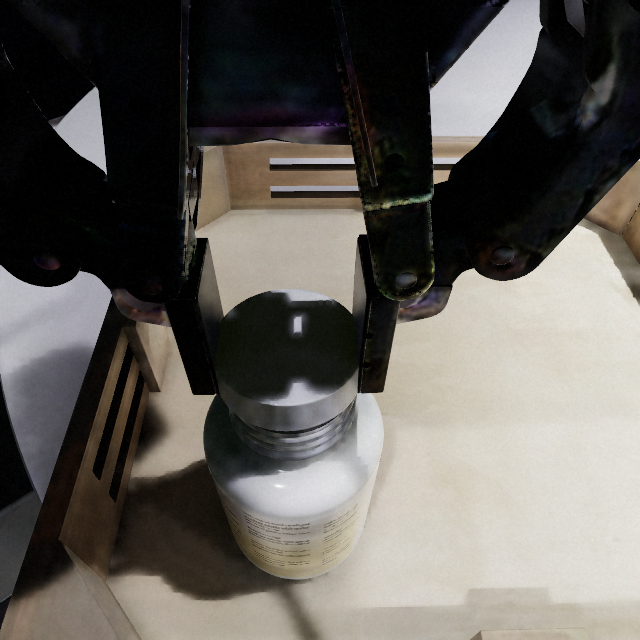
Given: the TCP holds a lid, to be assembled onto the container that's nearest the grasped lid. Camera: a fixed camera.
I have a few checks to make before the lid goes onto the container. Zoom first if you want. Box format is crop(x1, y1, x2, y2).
crop(180, 300, 400, 520)
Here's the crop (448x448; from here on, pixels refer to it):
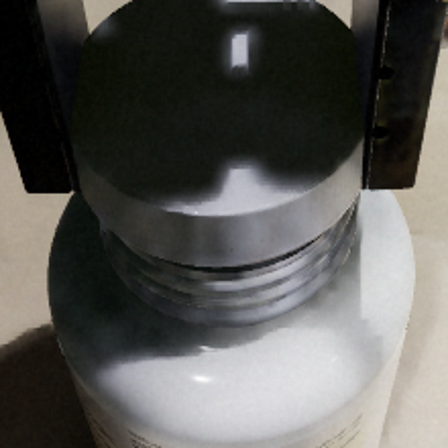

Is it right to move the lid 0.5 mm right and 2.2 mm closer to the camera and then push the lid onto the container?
Yes. It's already straight, so go ahead.
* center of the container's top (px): (228, 160)
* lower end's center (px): (223, 137)
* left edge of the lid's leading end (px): (73, 146)
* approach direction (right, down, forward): [-0.01, 0.66, 0.75]
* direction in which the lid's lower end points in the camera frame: [-0.01, 0.67, 0.74]
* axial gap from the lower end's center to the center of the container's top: 2.3 mm
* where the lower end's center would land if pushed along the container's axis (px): (223, 147)
